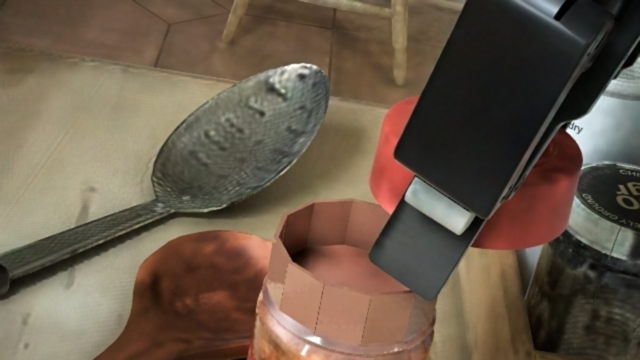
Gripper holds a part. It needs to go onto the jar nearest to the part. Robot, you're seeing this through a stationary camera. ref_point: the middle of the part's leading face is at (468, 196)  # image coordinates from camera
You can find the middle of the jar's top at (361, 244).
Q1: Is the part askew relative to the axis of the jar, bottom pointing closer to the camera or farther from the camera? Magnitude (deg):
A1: Closer, 1°

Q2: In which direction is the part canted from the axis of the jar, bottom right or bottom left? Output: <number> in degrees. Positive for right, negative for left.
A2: 1

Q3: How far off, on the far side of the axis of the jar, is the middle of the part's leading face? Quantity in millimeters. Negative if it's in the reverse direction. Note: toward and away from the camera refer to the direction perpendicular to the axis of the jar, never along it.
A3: 6.1

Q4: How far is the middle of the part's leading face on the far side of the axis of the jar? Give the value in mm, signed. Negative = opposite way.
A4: 6.1

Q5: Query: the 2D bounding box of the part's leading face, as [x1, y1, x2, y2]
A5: [368, 149, 568, 250]

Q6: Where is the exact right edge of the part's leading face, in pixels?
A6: (569, 218)

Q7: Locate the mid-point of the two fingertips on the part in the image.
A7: (439, 241)

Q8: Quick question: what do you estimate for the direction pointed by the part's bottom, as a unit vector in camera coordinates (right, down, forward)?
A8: [-0.15, 0.87, 0.47]

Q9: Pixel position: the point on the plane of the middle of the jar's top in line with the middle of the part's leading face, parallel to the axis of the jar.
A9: (454, 254)

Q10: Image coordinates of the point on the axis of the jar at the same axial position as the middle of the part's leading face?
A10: (373, 185)
